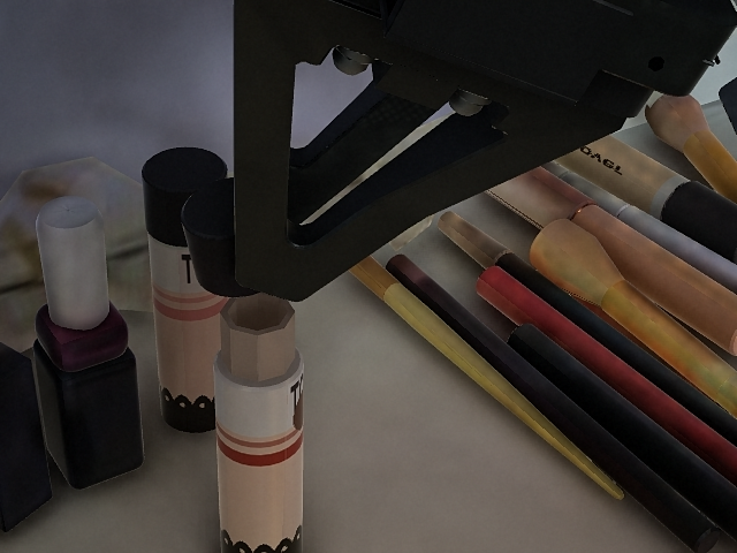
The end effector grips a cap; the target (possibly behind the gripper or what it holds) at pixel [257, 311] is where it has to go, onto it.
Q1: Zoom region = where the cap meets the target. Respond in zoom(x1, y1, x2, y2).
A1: zoom(140, 140, 360, 360)
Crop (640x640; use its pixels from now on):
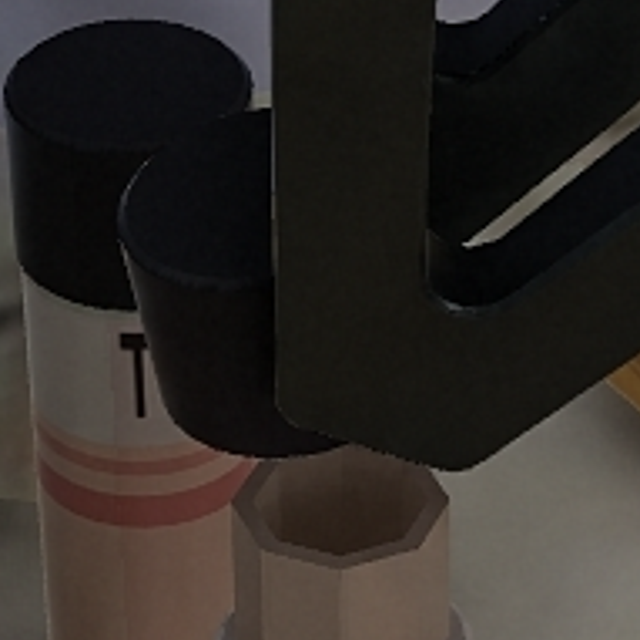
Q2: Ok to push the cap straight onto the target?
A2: No. Swing the cap's tail end 9 degrees to the right and 4 degrees away from the viewer, pivoting on its leading end. Move the cap 2.6 mm to the right and 3.2 mm toward the viewer. Then guide it straight on.
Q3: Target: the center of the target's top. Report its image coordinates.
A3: (341, 500)
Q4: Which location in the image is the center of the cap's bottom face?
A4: (301, 370)
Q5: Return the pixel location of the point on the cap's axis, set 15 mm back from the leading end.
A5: (262, 201)
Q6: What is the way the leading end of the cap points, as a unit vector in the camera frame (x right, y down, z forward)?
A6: [0.12, 0.75, 0.65]
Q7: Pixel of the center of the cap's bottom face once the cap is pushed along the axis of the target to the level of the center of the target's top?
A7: (304, 472)
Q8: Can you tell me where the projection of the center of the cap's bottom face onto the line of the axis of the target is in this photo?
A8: (339, 397)
